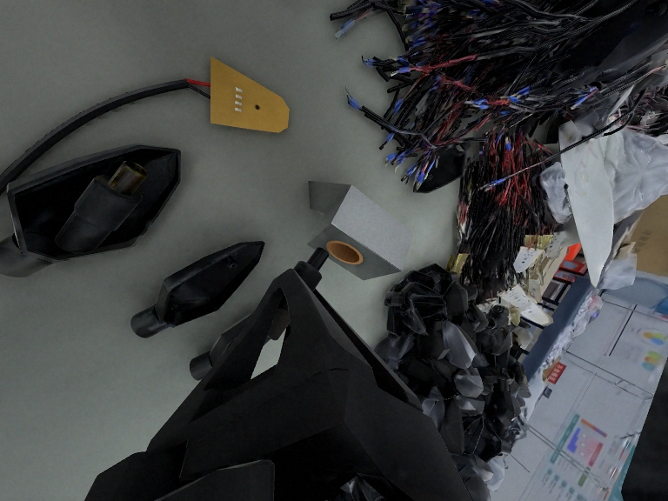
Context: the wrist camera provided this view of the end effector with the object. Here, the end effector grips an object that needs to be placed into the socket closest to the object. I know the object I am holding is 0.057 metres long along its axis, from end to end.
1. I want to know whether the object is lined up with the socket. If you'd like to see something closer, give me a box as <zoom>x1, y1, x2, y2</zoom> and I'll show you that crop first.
<zoom>240, 170, 420, 350</zoom>
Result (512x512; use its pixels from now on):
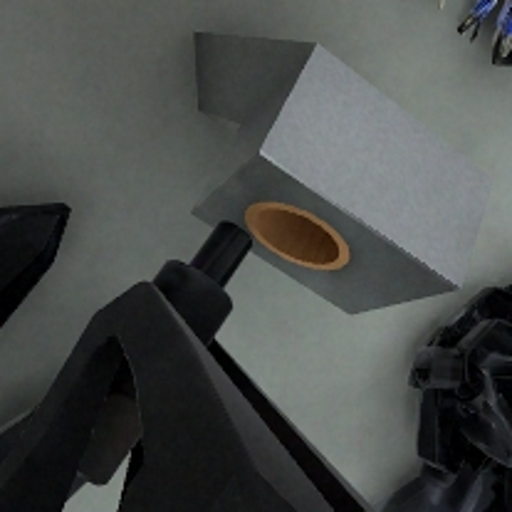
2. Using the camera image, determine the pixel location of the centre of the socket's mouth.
(296, 237)
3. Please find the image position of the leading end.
(236, 232)
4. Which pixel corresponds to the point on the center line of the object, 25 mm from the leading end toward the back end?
(171, 325)
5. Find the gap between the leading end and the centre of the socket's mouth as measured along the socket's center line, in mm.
6
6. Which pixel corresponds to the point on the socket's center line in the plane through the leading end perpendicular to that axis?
(286, 258)
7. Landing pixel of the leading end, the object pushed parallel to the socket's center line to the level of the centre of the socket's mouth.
(247, 212)
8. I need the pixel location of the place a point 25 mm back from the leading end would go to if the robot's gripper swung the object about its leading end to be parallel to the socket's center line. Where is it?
(185, 331)
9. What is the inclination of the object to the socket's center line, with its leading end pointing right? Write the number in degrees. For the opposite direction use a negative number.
7
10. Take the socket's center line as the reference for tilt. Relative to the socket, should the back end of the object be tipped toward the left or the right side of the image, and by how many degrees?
Toward the right side, 7 degrees
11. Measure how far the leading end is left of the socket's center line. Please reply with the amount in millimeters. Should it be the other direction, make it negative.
13
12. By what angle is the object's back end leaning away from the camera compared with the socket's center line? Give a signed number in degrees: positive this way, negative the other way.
5
